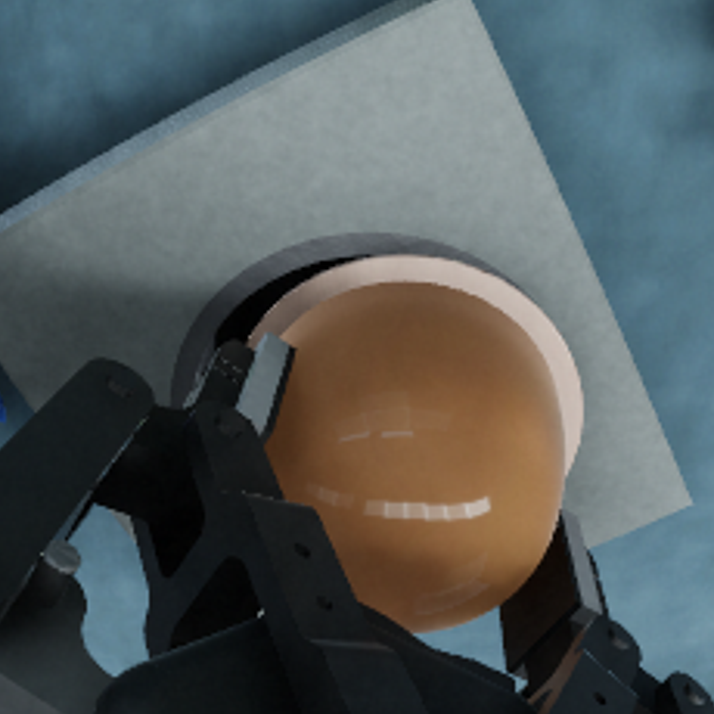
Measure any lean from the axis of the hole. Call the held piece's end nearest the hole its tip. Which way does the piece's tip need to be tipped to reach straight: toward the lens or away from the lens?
Toward the lens, by 3°.

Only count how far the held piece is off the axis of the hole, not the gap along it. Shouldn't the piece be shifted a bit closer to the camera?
No

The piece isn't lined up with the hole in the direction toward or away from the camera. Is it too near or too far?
Too near

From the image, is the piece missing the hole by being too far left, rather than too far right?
No

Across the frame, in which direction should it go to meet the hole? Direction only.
left

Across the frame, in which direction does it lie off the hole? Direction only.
right

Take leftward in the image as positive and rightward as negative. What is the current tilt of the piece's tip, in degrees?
-2°

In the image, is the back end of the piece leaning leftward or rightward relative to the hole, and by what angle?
Leftward, 2°
